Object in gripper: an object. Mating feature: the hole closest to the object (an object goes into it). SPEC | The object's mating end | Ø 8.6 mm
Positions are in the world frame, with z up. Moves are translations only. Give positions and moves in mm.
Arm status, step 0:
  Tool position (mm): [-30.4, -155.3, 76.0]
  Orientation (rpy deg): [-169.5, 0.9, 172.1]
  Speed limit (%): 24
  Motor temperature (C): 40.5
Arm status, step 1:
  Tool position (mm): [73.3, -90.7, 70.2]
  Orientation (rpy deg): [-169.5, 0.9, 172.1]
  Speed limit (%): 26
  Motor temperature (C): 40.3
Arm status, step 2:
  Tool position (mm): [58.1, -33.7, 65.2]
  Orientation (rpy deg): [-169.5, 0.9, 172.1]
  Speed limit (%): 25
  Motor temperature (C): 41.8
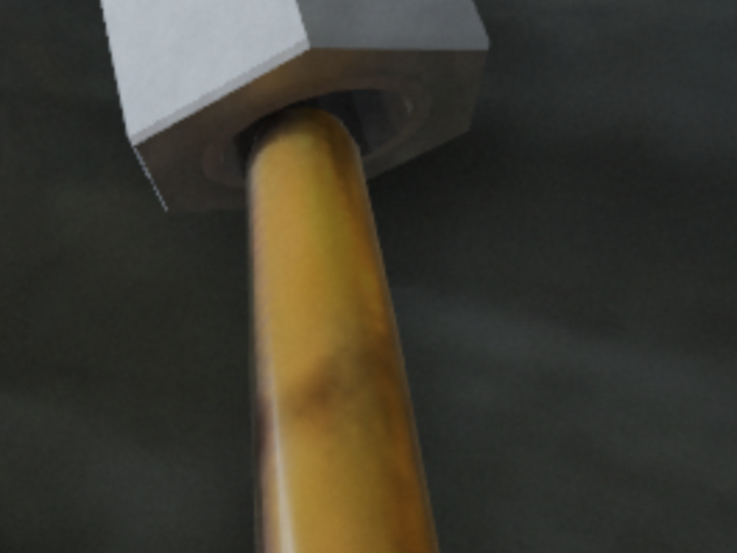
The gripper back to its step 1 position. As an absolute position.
[73.3, -90.7, 70.2]
